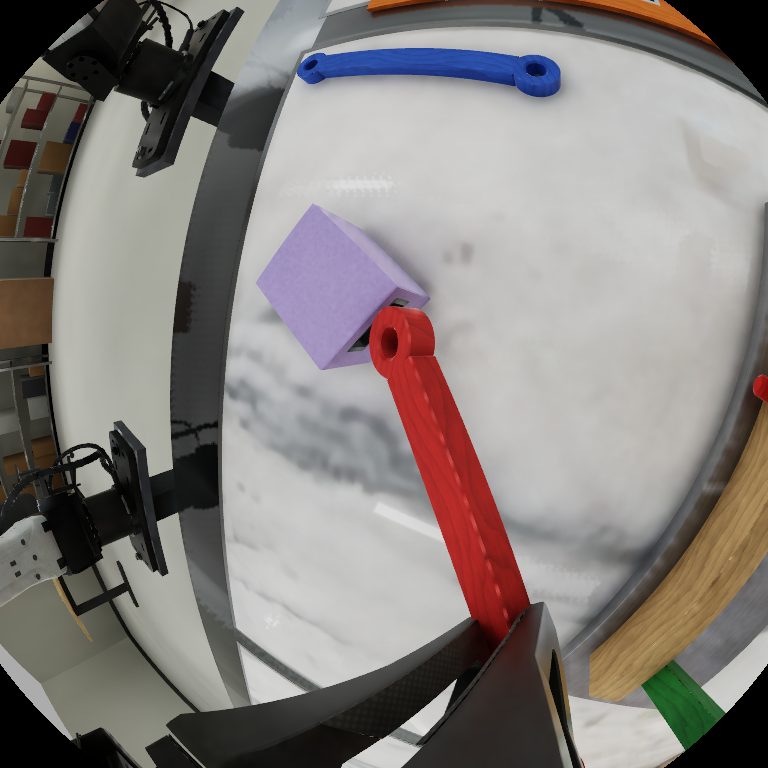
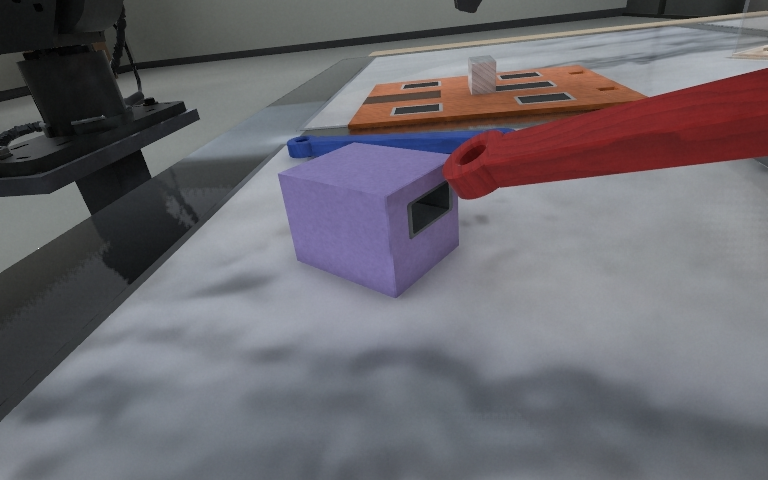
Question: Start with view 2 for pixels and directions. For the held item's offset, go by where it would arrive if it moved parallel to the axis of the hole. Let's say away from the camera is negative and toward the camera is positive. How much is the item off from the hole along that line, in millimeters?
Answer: -3.3 mm
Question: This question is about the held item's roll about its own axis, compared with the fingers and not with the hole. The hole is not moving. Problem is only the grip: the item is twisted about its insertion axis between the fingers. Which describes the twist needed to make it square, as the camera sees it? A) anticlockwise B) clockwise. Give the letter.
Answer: B
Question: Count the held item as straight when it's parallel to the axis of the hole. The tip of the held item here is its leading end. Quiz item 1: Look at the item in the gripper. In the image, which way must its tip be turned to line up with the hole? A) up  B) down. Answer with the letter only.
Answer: A
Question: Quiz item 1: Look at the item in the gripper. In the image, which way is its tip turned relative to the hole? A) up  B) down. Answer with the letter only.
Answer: B
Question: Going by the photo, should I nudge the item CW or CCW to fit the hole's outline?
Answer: Nudge it 24° CW.
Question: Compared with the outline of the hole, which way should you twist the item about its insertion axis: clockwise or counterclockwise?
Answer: Twist it clockwise.
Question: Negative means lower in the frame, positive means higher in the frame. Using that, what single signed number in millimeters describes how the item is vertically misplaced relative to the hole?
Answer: +13.8 mm
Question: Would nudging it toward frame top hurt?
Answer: Yes
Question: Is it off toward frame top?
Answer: Yes
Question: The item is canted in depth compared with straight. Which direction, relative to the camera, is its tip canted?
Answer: Away from the camera
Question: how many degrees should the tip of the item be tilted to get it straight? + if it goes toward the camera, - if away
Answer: +19°
